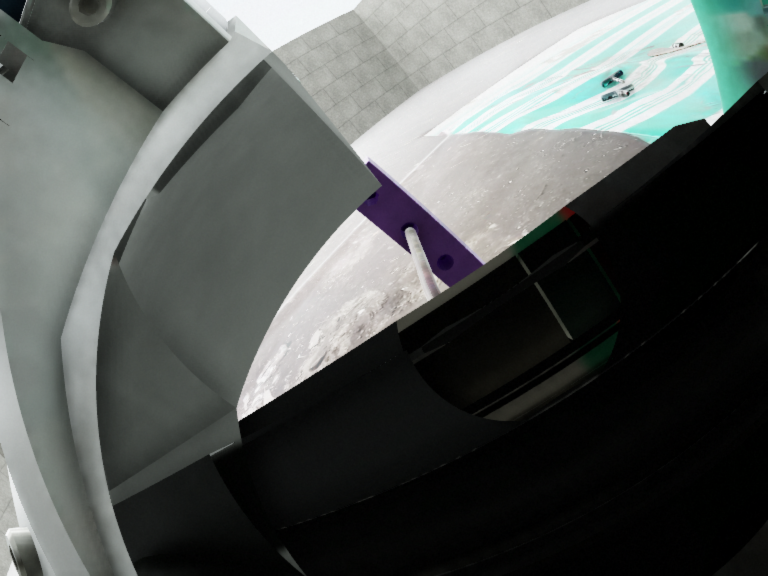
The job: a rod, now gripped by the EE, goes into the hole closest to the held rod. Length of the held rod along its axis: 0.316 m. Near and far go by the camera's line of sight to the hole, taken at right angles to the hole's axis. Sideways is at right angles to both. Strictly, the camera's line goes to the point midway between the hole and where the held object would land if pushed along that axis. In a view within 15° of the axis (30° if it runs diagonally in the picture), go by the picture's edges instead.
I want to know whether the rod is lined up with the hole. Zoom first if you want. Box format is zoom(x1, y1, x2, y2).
zoom(370, 160, 470, 260)
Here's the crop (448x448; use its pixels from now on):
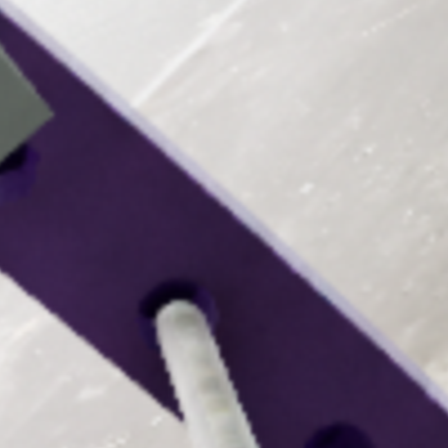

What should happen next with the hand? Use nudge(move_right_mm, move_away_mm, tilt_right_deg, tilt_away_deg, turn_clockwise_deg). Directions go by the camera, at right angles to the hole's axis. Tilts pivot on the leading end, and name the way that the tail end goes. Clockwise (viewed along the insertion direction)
nudge(-0.1, 0.2, 1, -4, 0)

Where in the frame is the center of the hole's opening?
(177, 318)

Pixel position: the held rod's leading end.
(177, 318)

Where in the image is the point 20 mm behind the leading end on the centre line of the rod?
(198, 369)

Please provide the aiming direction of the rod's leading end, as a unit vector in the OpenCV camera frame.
[-0.09, -0.49, 0.86]

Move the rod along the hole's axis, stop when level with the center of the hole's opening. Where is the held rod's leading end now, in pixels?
(177, 317)

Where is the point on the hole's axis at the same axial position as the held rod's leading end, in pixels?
(177, 319)

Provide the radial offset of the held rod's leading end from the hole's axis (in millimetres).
0
